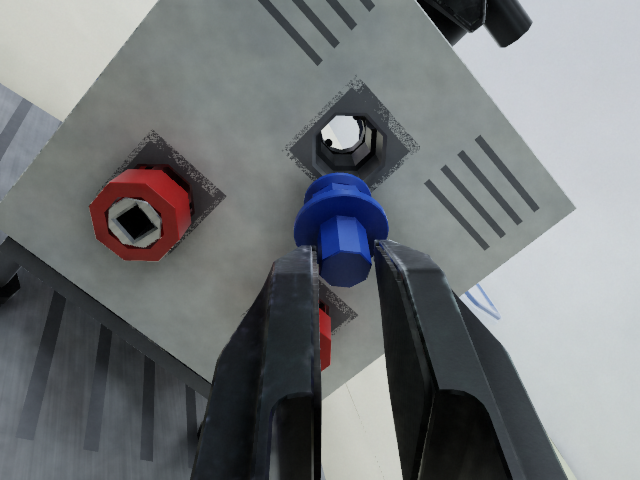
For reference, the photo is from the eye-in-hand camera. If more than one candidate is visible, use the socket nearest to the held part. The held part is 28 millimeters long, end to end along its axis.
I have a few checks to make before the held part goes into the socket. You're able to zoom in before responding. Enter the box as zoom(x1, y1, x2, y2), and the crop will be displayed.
zoom(220, 50, 490, 320)
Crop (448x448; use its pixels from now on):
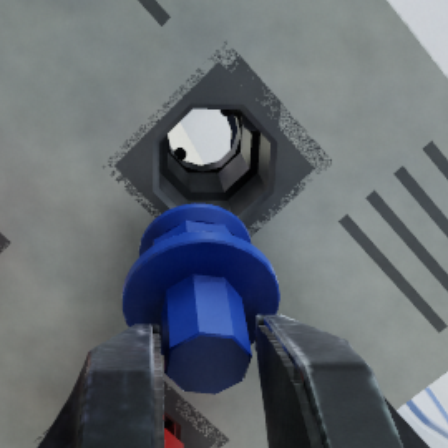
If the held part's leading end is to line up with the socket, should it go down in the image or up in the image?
up
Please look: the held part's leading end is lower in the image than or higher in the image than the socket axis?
lower
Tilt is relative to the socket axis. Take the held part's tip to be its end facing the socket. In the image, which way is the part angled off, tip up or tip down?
Tip up
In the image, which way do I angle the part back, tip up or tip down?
Tip down
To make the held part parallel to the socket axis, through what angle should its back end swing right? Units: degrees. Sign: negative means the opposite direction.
-1
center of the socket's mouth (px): (214, 166)
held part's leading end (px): (194, 244)
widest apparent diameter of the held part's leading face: 106 px
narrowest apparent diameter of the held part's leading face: 86 px
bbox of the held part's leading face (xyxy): [141, 199, 247, 286]
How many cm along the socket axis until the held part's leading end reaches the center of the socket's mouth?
Unclear from nearly end-on: about 0.10 to 1.50 cm. A side view would help.
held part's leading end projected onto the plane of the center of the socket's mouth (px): (191, 226)
